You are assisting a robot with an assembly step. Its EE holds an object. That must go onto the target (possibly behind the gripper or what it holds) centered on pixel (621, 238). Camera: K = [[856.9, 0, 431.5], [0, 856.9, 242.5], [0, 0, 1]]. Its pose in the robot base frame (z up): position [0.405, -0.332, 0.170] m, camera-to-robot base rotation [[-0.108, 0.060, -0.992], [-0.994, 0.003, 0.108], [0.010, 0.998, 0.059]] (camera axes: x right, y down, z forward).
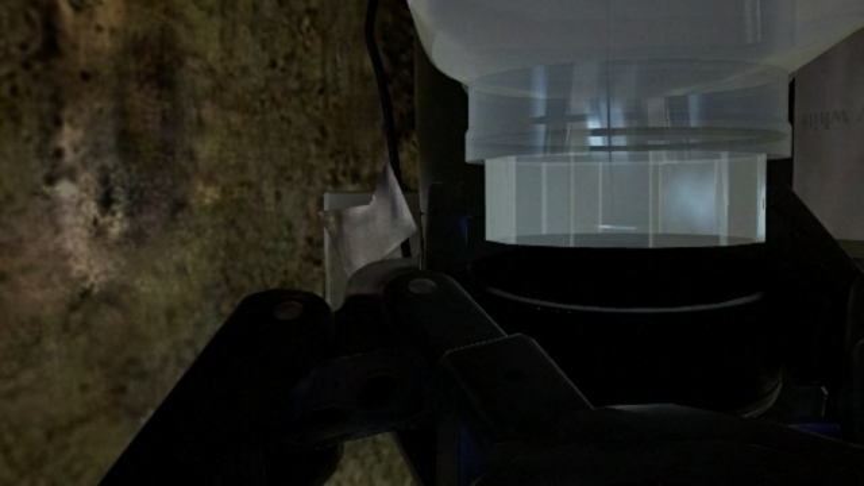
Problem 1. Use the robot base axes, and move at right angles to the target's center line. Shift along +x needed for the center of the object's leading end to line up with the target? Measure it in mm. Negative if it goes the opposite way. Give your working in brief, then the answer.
Move right ≈ 0.5 mm, along [0.11, -0.99, 0.00]
Move farther from the camera ≈ 4.1 mm, along [-0.99, -0.11, 0.00]
x: 0.5 × 0.11 + 4.1 × -0.99 = -4.0 mm
Answer: -4.0
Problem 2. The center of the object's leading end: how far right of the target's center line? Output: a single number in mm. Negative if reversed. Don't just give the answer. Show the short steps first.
Leading end at (618, 270), target at (621, 238)
Gap along the axis ≈ 5.4 mm
Pushed straight on, it lands at (618, 240)
Its miss has a component of 2.9 px left
Scale that way ≈ 5.72 px/mm
Offset = 2.9 / 5.72 = 0.5 mm
Answer: -0.5
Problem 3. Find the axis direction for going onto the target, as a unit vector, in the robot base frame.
[0.00, 0.00, -1.00]
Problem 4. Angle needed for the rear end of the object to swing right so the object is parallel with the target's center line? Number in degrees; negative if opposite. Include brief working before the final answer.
Leading end at (618, 270)
10 mm back along its center line: (617, 324)
If it were straight, that would be at (618, 326)
The difference has a component of 0.8 px left
At about 5.74 px/mm, that's 0.8 / 5.74 = 0.1 mm
Its rear end leans asin(0.1 / 10) = 1° that way, so its leading end points right
Answer: 1
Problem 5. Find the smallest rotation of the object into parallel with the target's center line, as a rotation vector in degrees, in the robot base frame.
[0, 8, 0]
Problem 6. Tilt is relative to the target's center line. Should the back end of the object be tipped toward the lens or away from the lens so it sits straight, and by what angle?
Toward the lens, 8°
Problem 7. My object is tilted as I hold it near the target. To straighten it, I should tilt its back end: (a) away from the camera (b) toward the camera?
b
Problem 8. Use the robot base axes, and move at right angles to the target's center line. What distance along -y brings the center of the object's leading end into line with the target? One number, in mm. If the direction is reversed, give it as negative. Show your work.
Move right ≈ 0.5 mm, along [0.11, -0.99, 0.00]
Move farther from the camera ≈ 4.1 mm, along [-0.99, -0.11, 0.00]
y: 0.5 × -0.99 + 4.1 × -0.11 = -0.9 mm
Answer: 0.9
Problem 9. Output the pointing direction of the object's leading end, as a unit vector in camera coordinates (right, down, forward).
[-0.02, -0.98, -0.19]
